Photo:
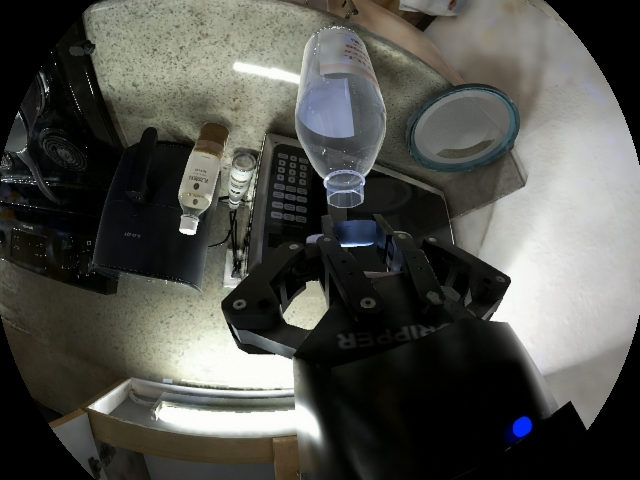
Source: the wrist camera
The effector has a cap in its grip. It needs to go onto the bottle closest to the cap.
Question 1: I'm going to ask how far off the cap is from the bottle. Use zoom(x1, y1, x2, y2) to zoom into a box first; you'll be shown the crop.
zoom(280, 170, 380, 270)
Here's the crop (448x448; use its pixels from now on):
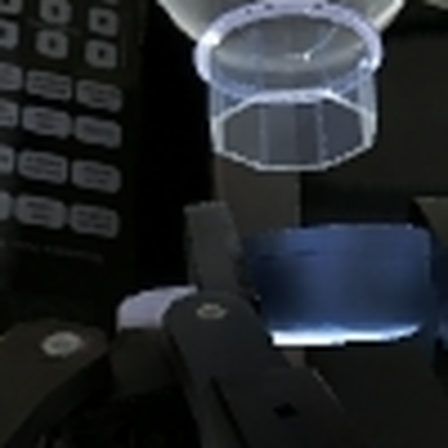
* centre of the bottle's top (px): (293, 134)
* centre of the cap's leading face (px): (326, 237)
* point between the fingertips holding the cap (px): (316, 254)
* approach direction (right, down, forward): [0.01, -0.95, 0.31]
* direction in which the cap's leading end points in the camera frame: [-0.05, -1.00, 0.06]
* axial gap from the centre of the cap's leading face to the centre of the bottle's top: 13 mm
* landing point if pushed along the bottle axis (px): (323, 165)

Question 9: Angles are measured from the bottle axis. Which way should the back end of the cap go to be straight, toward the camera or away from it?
Toward the camera, by 15°.

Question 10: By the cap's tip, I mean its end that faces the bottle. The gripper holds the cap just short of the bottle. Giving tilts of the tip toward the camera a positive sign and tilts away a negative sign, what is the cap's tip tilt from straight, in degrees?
+15°

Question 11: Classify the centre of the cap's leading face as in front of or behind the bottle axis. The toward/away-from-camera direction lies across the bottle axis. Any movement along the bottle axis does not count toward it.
behind

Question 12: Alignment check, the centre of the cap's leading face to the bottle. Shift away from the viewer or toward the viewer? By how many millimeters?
toward, 11 mm
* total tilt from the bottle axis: 15°
